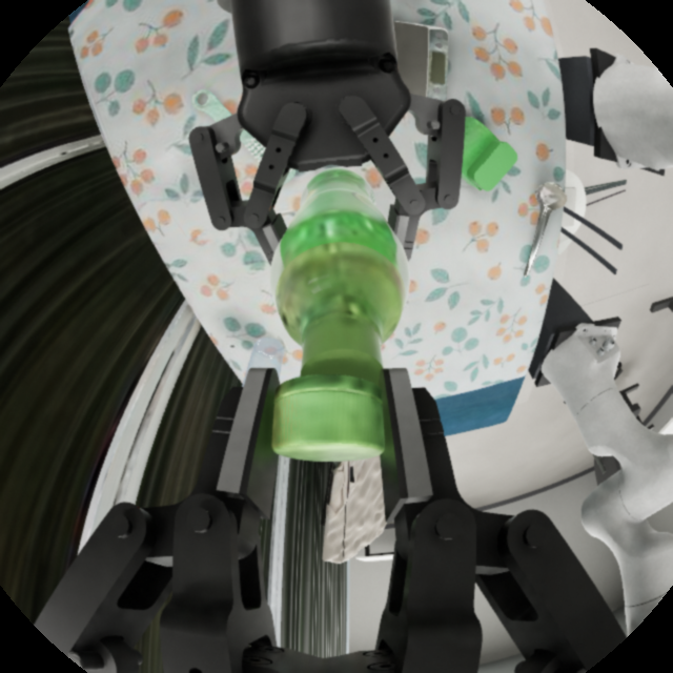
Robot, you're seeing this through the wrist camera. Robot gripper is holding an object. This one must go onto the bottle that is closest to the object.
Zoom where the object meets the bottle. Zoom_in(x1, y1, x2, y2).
zoom_in(230, 340, 450, 560)
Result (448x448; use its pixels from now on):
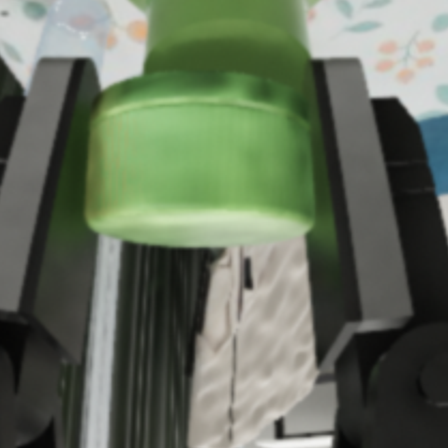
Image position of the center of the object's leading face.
(200, 115)
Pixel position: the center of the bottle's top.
(228, 81)
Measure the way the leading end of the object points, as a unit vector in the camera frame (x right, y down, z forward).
[0.00, -0.84, 0.54]
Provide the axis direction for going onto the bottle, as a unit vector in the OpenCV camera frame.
[0.00, -0.66, 0.75]
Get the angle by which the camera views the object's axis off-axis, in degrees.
69 deg
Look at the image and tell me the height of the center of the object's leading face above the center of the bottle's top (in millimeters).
6 mm
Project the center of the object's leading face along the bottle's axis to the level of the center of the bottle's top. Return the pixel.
(201, 81)
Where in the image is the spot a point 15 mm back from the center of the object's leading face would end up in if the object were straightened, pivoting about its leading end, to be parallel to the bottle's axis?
(198, 210)
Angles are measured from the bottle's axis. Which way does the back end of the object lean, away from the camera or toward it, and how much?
Away from the camera, 16 degrees.
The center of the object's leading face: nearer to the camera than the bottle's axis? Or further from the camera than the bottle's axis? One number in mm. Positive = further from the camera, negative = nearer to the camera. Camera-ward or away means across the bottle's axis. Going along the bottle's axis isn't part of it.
0
